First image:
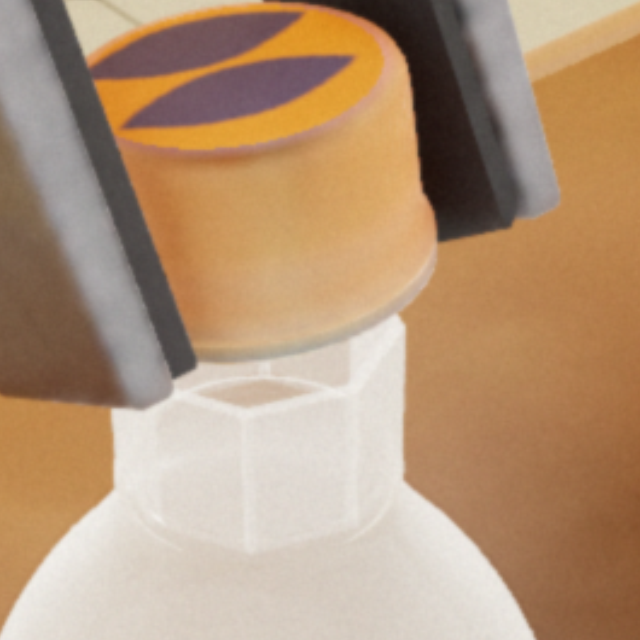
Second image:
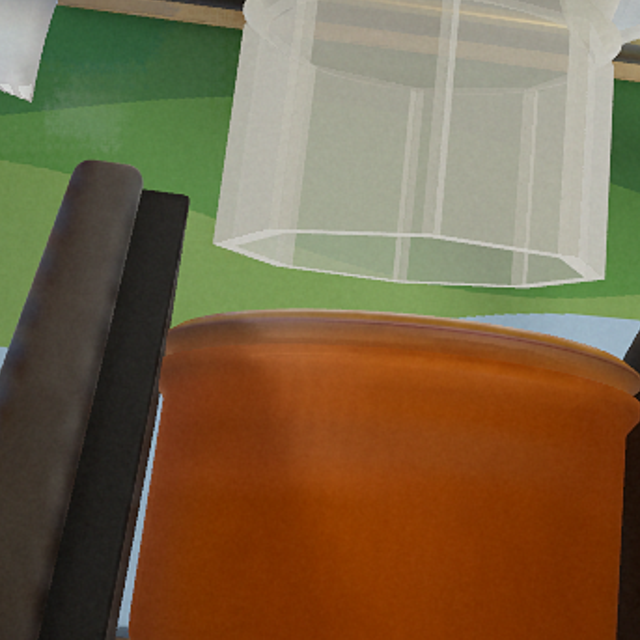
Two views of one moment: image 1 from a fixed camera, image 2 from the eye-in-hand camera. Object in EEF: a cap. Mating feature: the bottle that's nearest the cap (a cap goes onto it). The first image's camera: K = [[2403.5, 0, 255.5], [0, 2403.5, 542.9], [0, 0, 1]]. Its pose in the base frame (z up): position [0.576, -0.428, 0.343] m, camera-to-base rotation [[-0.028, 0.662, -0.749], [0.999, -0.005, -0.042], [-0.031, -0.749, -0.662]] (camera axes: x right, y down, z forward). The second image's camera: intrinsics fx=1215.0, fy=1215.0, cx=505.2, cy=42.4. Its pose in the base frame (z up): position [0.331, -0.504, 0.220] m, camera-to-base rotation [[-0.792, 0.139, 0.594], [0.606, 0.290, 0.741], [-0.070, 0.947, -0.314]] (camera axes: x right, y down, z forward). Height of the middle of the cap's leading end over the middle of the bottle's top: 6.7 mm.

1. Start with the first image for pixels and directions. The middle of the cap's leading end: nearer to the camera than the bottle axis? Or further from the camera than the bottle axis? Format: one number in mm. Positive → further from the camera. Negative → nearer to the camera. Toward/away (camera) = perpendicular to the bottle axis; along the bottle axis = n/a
-0.4
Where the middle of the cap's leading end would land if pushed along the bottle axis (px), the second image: x=411, y=264
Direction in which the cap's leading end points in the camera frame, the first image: [0.11, 0.79, 0.61]
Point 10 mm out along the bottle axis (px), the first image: x=250, y=235
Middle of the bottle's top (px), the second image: x=412, y=263
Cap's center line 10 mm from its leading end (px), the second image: x=387, y=508
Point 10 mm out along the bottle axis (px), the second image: x=399, y=406
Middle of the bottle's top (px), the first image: x=253, y=323
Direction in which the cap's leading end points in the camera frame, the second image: [0.07, -0.91, 0.41]
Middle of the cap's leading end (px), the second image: x=402, y=358
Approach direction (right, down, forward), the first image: [0.03, 0.75, 0.66]
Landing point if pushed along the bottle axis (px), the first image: x=257, y=325
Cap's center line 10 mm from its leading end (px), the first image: x=243, y=172
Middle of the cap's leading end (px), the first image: x=255, y=267

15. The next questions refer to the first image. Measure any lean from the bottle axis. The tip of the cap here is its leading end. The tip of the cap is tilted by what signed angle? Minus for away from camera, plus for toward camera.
+4°

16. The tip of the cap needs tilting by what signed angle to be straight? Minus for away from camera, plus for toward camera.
-4°

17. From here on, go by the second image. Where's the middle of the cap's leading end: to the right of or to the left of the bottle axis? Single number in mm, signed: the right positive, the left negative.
0.0

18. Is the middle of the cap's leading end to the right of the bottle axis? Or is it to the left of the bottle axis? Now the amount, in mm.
0.0 mm
